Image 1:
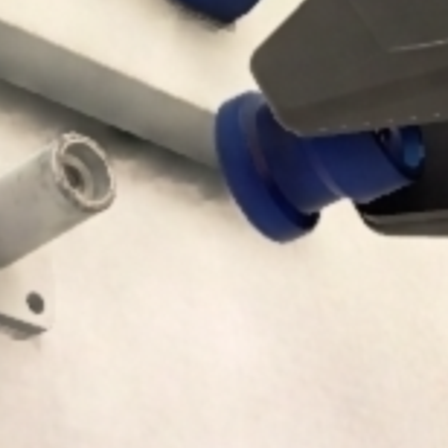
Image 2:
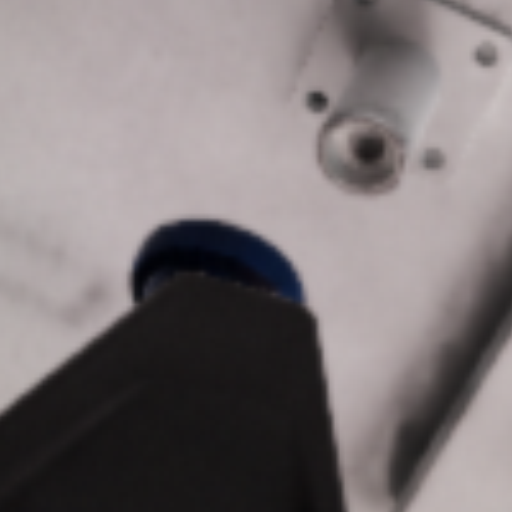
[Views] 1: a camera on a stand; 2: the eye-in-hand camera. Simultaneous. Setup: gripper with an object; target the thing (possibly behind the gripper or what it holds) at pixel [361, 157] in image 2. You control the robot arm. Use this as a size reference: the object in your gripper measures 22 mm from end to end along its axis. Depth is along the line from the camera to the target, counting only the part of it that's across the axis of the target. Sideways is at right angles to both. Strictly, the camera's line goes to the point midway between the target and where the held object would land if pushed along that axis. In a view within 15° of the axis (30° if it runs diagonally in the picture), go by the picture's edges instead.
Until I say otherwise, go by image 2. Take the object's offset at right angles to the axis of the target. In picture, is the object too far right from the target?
No

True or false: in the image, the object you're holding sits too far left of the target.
True

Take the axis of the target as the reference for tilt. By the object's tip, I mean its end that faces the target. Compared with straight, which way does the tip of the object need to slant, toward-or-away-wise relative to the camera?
Away from the camera

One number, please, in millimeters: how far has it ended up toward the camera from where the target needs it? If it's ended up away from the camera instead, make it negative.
-5.9 mm
